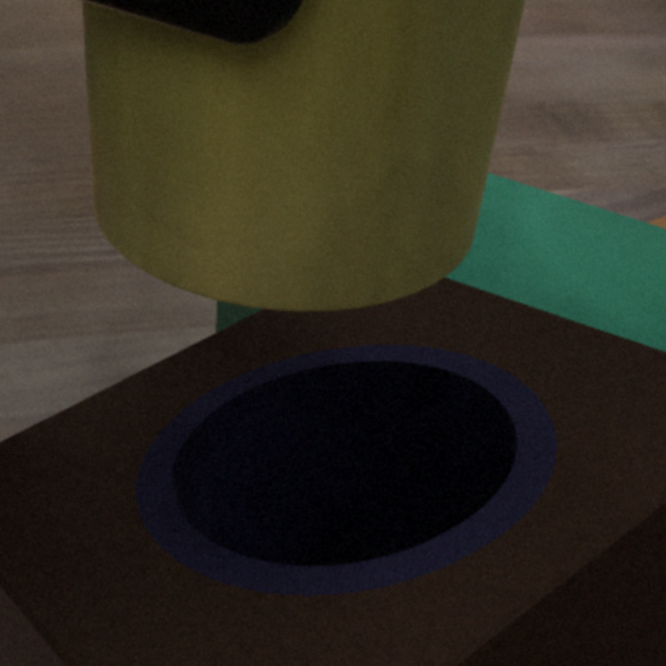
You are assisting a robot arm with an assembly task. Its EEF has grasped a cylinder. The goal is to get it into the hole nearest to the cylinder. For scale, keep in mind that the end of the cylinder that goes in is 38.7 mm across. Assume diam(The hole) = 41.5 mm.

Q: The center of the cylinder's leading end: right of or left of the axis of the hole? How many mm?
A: left, 1.0 mm

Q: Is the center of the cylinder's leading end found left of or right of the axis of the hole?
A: left

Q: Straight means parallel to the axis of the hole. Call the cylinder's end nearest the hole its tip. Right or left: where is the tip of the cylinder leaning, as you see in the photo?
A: left

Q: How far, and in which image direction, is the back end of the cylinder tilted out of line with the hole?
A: 13° to the right

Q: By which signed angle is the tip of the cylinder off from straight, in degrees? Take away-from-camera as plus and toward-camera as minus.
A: +8°

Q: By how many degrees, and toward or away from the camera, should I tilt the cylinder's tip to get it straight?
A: 8 degrees, toward the camera.

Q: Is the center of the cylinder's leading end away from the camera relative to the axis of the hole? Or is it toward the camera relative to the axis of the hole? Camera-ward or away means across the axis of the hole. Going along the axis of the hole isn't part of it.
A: toward

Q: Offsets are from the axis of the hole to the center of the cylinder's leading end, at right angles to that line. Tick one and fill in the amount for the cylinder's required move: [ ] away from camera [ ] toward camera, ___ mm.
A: Away from camera, 3.6 mm

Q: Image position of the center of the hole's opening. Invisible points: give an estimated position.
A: (339, 448)

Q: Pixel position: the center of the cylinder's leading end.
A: (283, 208)

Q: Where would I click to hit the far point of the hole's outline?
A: (322, 364)

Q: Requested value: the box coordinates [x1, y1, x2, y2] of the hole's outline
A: [172, 361, 516, 565]

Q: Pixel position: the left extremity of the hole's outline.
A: (169, 481)

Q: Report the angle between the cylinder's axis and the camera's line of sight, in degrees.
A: 62°

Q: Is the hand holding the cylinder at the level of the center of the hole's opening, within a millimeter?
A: no

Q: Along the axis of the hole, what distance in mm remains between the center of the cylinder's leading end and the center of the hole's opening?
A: 32.7 mm

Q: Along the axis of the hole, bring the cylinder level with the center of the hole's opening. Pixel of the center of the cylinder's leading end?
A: (334, 467)

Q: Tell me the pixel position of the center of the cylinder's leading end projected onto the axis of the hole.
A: (290, 193)

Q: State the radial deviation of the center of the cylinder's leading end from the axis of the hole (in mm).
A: 3.8 mm
